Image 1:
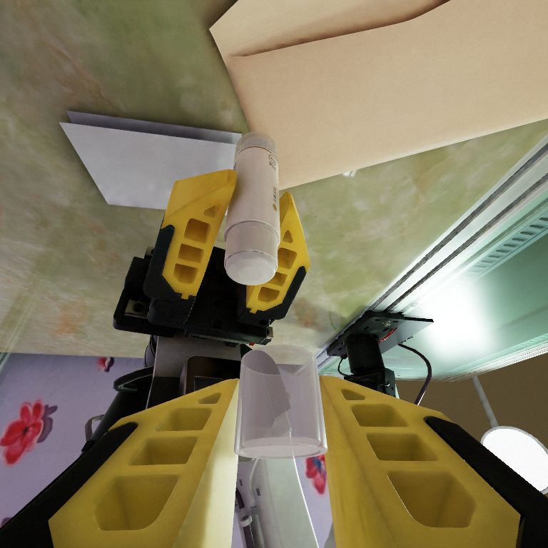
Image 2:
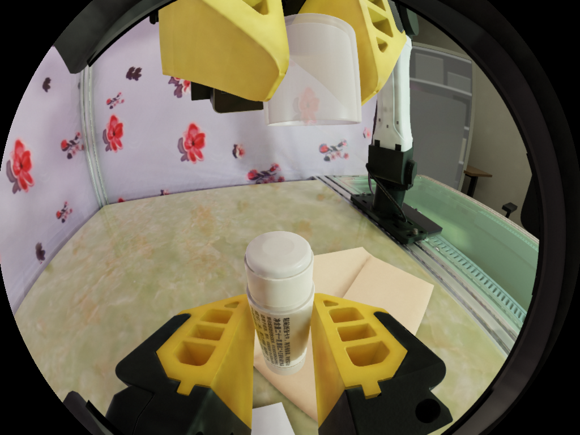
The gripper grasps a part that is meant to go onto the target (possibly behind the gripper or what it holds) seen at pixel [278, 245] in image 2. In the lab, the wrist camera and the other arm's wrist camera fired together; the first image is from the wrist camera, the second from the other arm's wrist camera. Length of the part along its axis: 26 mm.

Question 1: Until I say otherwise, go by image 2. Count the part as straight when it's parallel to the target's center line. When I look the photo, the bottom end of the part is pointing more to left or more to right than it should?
right
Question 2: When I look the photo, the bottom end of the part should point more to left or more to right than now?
left
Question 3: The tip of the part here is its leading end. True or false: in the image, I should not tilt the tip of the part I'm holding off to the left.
False
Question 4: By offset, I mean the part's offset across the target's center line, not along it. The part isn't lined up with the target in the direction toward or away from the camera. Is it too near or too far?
Too far
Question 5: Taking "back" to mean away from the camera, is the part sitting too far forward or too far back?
too far back
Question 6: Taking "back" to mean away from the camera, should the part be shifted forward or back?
forward
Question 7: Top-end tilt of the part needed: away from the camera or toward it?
The top end needs tilting 4.7° toward the camera.
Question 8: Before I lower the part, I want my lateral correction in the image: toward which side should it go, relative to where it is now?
The left.
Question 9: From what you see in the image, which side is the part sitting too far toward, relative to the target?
The right
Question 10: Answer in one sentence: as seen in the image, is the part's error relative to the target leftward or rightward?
Its error is rightward.
